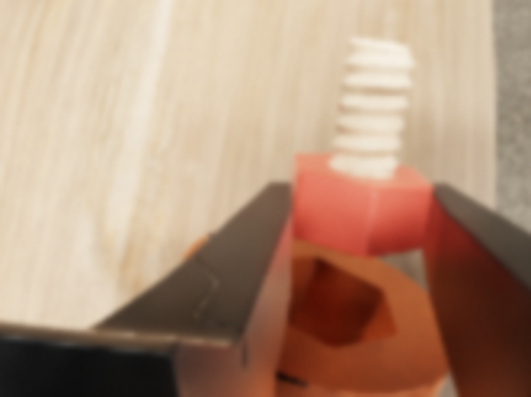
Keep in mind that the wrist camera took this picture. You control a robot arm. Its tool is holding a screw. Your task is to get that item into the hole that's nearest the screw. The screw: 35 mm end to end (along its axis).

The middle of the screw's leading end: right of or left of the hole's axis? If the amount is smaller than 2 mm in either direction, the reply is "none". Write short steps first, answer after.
Leading end at (350, 231), hole at (323, 296)
Gap along the axis ≈ 14.8 mm
Pushed straight in, it lands at (324, 296)
Its miss has a component of 0.9 px right
Scale that way ≈ 5.12 px/mm
Offset = 0.9 / 5.12 = 0.2 mm
Final answer: none
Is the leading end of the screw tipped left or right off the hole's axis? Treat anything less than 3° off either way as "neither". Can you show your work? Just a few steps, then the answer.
Leading end at (350, 231)
30 mm back along its center line: (378, 70)
If it were straight, that would be at (407, 79)
The difference has a component of 30.2 px left
At about 5.72 px/mm, that's 30.2 / 5.72 = 5.3 mm
Its back end leans asin(5.3 / 30) = 10° that way, so its leading end points right
Final answer: right
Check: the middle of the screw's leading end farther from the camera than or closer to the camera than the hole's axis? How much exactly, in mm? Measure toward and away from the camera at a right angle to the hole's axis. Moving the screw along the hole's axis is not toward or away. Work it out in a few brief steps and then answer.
Leading end at (350, 231), hole at (323, 296)
Gap along the axis ≈ 14.8 mm
Pushed straight in, it lands at (324, 296)
Its miss has a component of 0.6 px farther from the camera
Scale that way ≈ 2.49 px/mm
Offset = 0.6 / 2.49 = 0.2 mm
Final answer: farther, 0.2 mm
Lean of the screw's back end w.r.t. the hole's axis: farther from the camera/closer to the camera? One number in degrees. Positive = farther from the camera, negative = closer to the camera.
4
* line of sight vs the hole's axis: 61°
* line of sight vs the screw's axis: 72°
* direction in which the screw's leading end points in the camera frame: [-0.14, 0.98, 0.16]
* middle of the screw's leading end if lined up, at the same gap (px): (349, 231)
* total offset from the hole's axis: 0.3 mm
